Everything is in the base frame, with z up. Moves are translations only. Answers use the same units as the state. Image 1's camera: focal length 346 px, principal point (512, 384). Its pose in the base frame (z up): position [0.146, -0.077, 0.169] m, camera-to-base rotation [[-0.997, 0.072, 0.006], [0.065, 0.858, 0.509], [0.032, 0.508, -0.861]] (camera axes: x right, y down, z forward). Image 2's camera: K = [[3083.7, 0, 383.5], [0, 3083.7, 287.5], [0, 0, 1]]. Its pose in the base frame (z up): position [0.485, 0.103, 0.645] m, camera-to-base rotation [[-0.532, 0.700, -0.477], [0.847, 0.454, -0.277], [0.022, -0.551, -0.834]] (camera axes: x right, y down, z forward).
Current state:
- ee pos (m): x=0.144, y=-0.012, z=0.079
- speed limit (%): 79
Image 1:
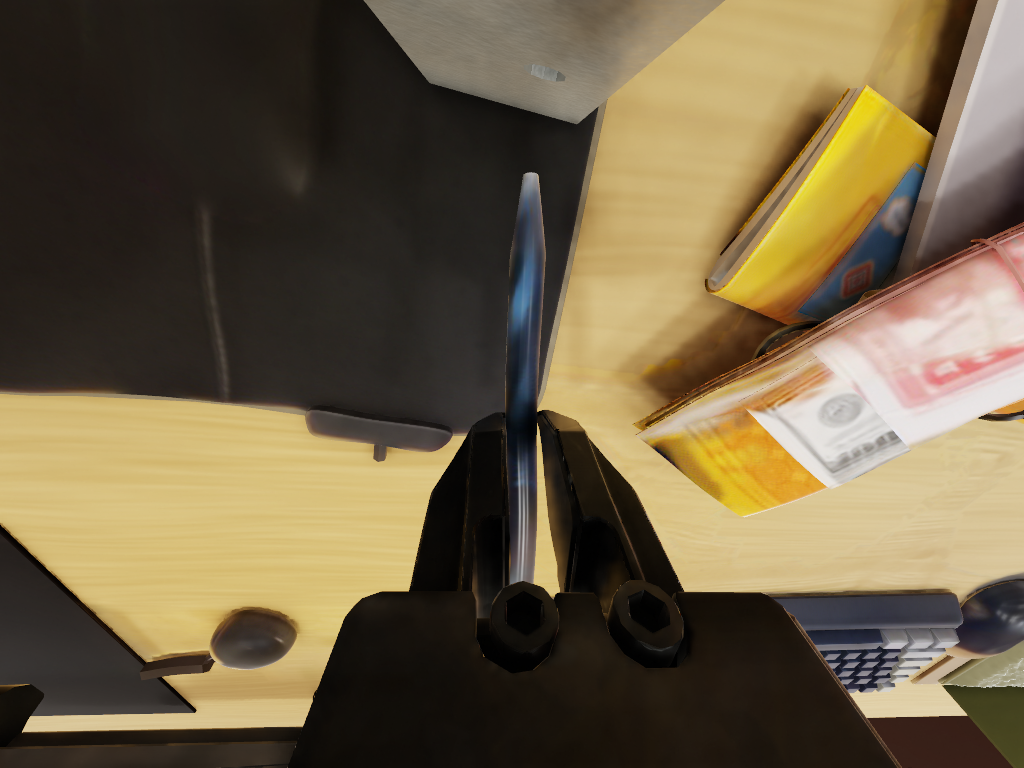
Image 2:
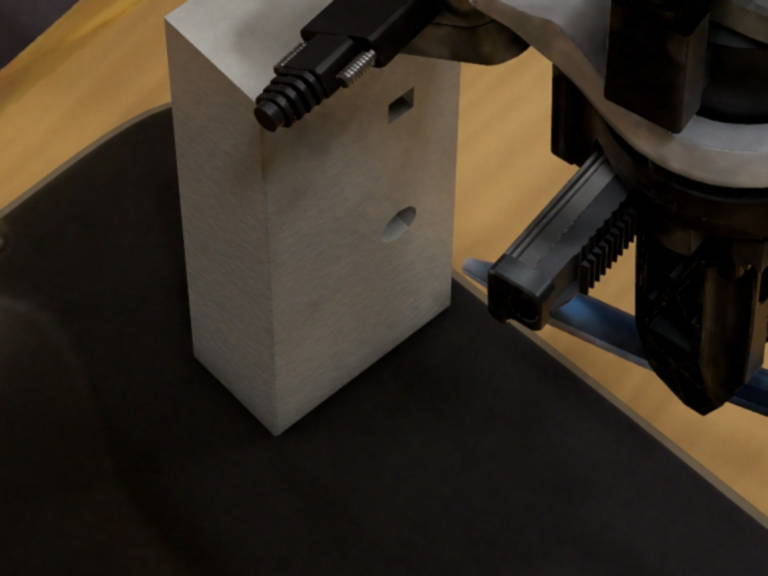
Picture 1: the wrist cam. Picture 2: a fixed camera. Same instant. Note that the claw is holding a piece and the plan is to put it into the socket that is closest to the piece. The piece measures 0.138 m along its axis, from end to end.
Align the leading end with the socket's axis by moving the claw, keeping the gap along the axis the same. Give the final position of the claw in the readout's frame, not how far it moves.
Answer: x=0.145, y=-0.012, z=0.073
